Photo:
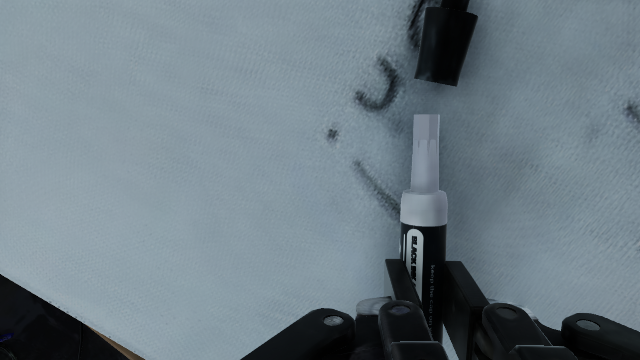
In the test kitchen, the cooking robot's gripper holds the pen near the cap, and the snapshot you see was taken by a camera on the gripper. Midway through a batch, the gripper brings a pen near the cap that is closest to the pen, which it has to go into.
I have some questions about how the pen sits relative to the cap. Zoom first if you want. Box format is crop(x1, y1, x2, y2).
crop(360, 20, 530, 190)
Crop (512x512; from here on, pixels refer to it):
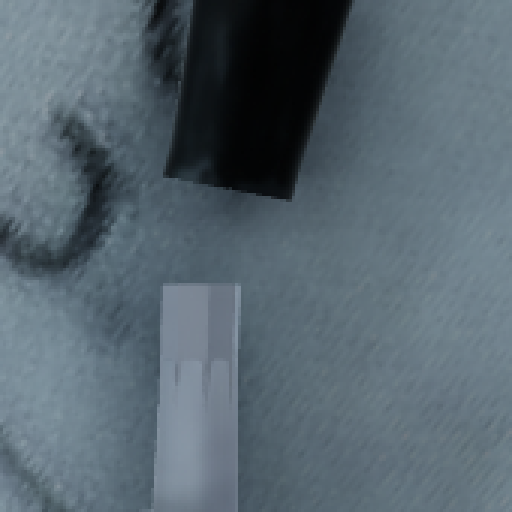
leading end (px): (201, 284)
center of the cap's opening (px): (226, 188)
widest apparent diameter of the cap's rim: 89 px
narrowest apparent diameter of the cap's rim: 0 px
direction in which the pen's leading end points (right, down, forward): [0.00, -0.99, -0.13]
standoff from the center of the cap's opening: 11.3 mm
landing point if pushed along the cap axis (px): (224, 188)
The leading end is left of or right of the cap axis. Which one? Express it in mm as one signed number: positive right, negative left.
-0.2
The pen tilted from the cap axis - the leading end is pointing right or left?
left
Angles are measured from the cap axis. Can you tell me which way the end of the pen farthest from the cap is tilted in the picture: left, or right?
Right
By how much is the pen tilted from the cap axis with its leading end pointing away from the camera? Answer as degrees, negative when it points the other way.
+4.6
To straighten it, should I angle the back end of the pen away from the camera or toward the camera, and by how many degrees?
Away from the camera, 4.6 degrees
